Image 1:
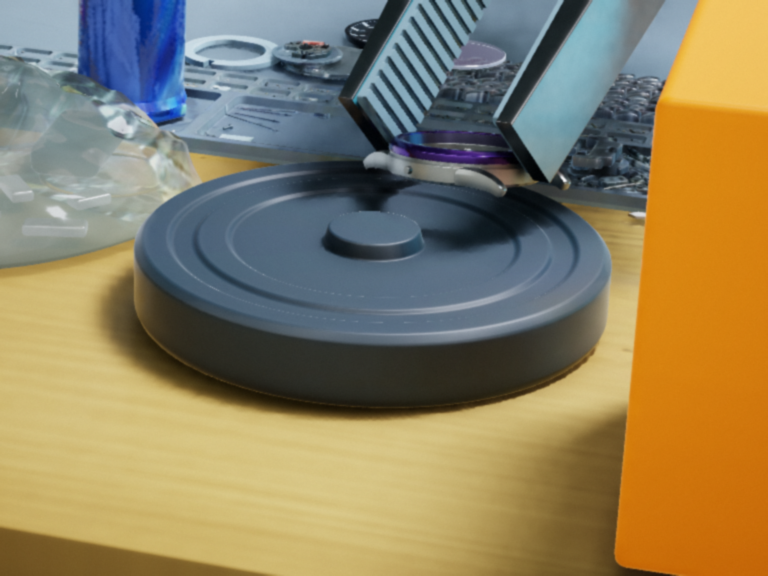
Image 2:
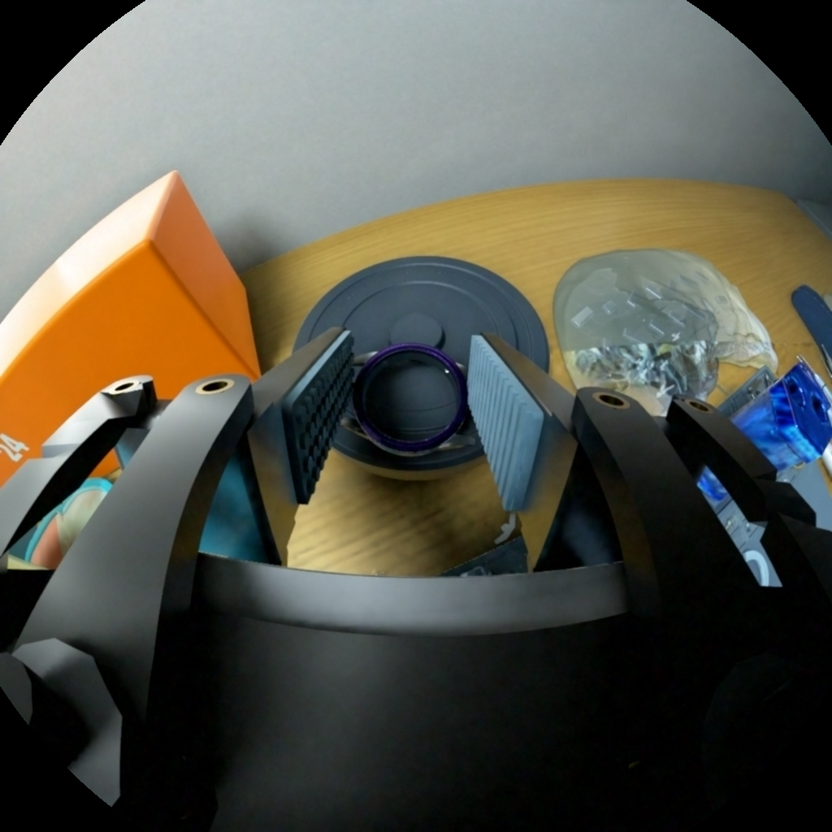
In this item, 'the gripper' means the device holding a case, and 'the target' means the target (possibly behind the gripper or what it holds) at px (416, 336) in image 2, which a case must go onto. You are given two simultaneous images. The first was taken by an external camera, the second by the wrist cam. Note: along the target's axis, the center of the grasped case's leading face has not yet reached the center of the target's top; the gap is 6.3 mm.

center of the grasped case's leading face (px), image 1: [465, 179]
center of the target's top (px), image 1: [373, 238]
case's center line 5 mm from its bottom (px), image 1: [466, 159]
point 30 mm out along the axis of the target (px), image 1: [378, 119]
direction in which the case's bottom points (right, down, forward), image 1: [-0.05, 0.98, 0.20]
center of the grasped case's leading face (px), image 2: [410, 402]
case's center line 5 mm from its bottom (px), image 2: [410, 397]
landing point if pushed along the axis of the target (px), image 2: [412, 410]
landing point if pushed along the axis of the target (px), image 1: [463, 203]
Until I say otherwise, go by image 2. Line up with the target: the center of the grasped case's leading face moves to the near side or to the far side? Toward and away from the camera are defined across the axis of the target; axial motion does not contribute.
far side
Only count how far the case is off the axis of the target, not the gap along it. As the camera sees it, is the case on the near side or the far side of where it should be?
the near side
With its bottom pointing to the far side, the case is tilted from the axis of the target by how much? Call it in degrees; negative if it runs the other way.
10
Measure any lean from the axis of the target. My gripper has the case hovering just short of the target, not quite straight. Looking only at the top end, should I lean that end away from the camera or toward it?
Away from the camera.
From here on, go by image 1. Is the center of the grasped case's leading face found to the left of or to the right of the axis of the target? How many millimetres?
right, 22 mm
